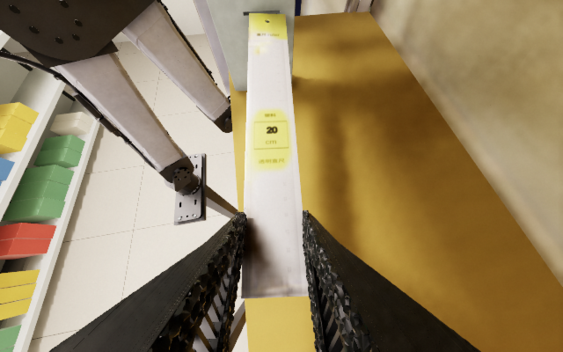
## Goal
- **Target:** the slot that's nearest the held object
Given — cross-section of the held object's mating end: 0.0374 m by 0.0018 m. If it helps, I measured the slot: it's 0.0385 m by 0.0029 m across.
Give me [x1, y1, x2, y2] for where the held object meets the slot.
[200, 0, 330, 130]
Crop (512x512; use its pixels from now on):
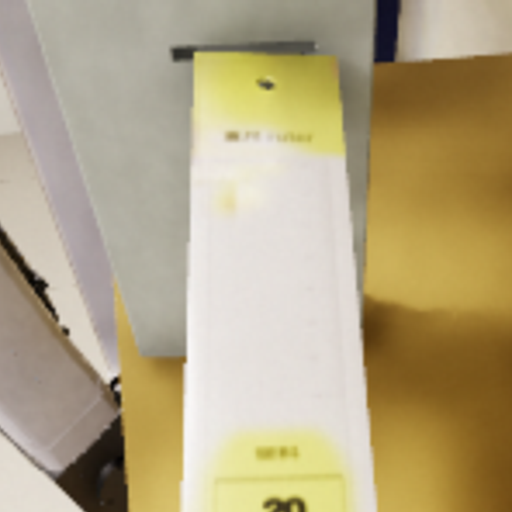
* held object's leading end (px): (266,56)
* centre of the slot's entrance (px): (243,50)
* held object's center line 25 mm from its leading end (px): (267,117)
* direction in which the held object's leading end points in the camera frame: [-0.05, -0.94, 0.33]
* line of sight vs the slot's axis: 22°
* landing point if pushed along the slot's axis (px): (265,51)
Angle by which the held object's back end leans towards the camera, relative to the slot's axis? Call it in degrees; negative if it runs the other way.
-4
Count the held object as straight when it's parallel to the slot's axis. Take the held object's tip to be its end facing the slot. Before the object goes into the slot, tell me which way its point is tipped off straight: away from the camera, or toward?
Toward
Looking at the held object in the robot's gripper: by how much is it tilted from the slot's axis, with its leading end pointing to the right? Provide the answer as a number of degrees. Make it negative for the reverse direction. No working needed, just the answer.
0
